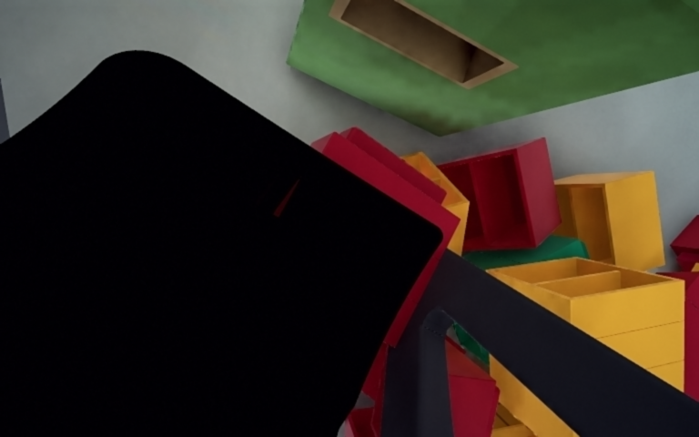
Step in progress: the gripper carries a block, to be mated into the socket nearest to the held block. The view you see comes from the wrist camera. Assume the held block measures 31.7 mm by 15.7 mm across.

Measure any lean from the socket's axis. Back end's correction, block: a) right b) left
a
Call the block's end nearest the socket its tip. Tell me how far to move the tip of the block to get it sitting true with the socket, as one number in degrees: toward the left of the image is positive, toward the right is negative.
8°
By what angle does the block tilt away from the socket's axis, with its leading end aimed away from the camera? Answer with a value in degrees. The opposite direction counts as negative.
7
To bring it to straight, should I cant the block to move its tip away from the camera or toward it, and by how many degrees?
Tip toward the camera, 7°
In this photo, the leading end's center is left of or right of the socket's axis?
right
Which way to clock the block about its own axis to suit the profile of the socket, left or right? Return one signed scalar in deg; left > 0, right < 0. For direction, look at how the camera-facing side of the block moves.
5
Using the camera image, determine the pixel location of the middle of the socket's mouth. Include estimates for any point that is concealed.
(418, 39)
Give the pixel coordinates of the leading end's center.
(394, 161)
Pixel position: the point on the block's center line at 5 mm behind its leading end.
(383, 182)
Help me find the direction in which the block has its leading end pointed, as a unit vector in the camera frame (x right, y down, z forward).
[0.48, -0.87, 0.13]
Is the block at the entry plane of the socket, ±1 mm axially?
no
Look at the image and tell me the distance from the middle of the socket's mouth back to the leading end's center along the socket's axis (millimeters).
26 mm
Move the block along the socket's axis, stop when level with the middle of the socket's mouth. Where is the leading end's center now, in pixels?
(438, 47)
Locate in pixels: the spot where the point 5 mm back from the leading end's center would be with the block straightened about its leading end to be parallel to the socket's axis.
(386, 184)
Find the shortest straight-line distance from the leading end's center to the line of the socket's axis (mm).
4 mm
